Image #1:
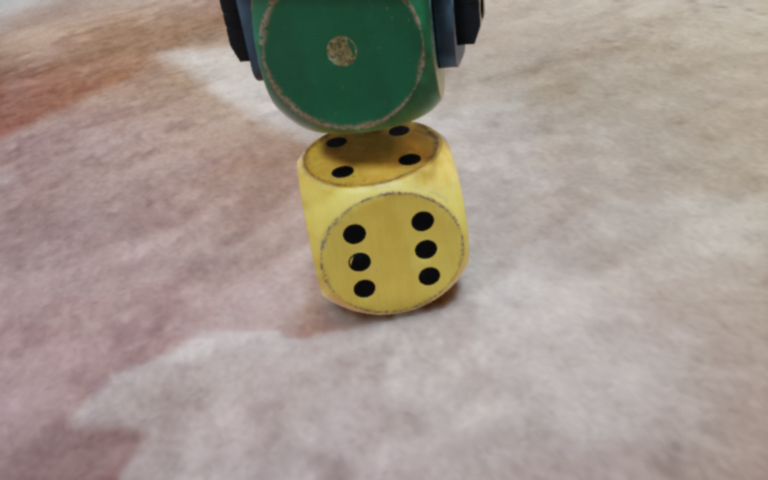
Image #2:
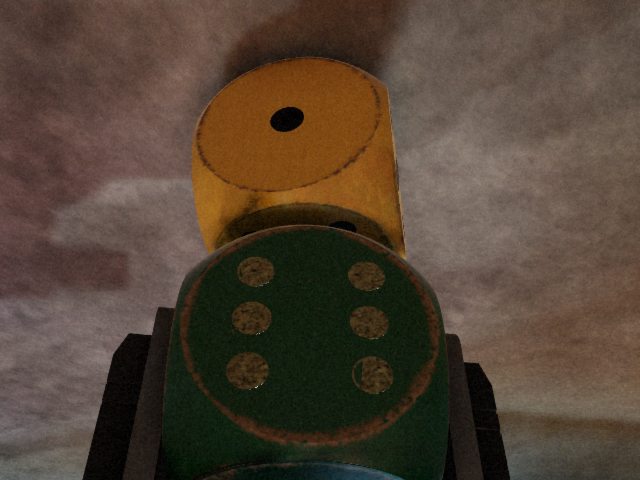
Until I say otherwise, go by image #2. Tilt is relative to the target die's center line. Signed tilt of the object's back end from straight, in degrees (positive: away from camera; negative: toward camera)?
-5°
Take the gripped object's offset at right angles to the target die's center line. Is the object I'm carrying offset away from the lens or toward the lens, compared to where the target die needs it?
It's offset toward the lens.
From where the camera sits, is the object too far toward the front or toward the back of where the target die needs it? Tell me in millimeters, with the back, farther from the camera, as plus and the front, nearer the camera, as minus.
-6 mm
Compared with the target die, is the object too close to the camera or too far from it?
Too close
